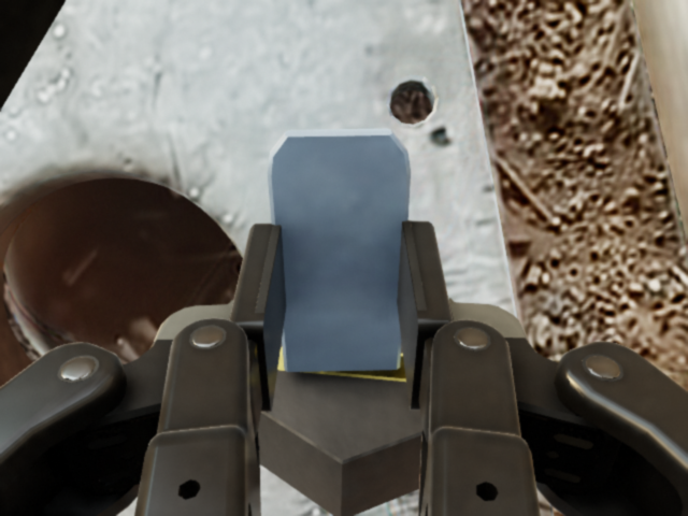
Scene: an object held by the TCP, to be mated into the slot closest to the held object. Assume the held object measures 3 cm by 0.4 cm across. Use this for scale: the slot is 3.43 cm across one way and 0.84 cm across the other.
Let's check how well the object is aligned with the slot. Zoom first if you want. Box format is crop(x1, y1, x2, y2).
crop(90, 40, 480, 430)
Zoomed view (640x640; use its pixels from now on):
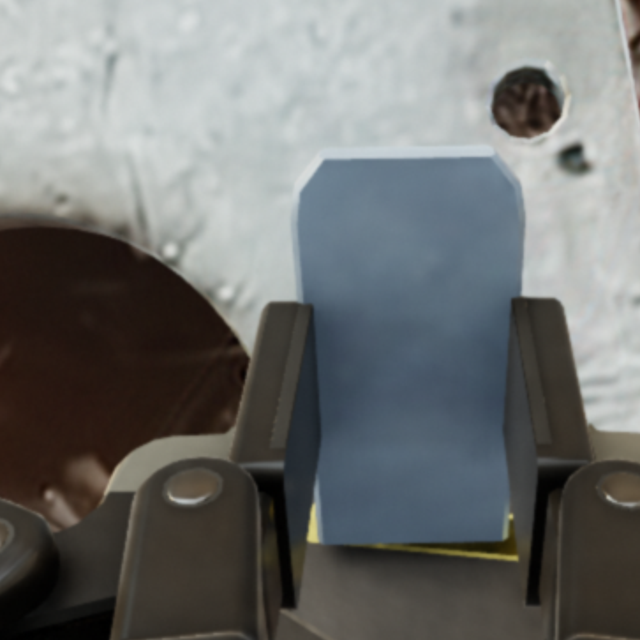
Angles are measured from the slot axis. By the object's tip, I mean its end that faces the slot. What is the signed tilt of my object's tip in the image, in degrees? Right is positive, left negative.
2°
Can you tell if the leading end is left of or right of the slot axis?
left
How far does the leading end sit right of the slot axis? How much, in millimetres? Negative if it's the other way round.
-3.4
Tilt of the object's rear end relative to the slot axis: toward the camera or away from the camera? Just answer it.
away
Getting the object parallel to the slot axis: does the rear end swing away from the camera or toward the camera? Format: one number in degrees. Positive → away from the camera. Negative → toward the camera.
-2
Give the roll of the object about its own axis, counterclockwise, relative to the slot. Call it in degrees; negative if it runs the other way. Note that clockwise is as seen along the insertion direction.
7
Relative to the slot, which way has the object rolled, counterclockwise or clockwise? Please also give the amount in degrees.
7 degrees counterclockwise
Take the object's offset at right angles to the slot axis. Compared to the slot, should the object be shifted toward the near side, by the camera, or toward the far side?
Toward the far side, 4.5 mm.
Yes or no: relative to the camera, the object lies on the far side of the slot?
No
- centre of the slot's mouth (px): x=434, y=529
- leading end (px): x=413, y=534
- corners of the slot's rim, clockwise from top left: x=335, y=503, x=539, y=521, x=539, y=558, x=326, y=538
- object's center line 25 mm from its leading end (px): x=411, y=405
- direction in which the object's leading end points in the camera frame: [0.01, 0.85, 0.53]
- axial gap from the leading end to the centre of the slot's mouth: 3.4 mm
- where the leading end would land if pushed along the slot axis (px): x=412, y=549
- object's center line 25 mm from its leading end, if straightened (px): x=415, y=409
